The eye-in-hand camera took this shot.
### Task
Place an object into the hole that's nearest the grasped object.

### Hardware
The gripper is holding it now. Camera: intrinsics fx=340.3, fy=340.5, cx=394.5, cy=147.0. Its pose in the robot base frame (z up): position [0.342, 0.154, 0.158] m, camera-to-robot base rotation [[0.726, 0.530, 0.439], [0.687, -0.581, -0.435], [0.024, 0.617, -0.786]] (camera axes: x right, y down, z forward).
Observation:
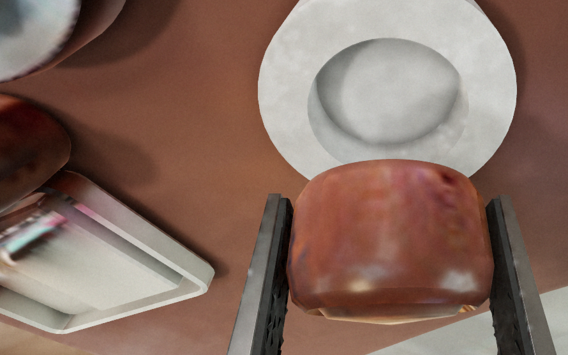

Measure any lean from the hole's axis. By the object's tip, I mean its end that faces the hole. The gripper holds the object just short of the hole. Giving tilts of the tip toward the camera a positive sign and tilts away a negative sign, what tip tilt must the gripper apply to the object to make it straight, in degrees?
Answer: -22°

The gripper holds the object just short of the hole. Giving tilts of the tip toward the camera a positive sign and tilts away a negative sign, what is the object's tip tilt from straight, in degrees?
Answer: +22°

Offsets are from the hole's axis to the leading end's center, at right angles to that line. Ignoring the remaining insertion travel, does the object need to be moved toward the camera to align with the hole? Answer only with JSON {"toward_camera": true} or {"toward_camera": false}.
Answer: {"toward_camera": true}

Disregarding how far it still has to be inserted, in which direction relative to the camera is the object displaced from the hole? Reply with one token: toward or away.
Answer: away

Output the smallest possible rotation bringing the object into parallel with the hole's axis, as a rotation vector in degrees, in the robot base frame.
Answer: [-16, -15, 0]

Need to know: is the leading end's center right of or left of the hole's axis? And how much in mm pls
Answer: left, 0.1 mm

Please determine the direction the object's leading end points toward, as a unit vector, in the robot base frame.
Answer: [-0.26, 0.27, -0.93]

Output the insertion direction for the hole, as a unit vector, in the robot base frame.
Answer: [0.00, 0.00, -1.00]

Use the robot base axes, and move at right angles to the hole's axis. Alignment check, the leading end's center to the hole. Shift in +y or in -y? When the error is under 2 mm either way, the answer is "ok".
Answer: +y

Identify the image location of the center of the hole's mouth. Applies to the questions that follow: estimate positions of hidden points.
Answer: [388, 116]

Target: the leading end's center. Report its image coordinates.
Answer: [389, 197]

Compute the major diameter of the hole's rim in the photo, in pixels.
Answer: 161 px

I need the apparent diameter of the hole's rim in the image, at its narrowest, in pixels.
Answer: 137 px

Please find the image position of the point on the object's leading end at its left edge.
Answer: [304, 199]

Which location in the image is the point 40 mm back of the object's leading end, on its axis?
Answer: [391, 316]

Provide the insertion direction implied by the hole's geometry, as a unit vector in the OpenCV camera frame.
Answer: [-0.02, -0.62, 0.79]

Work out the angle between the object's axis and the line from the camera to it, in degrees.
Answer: 69 deg

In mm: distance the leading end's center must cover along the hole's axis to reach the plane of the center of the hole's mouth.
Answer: 40.9 mm

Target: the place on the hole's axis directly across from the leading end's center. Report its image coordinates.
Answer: [389, 178]
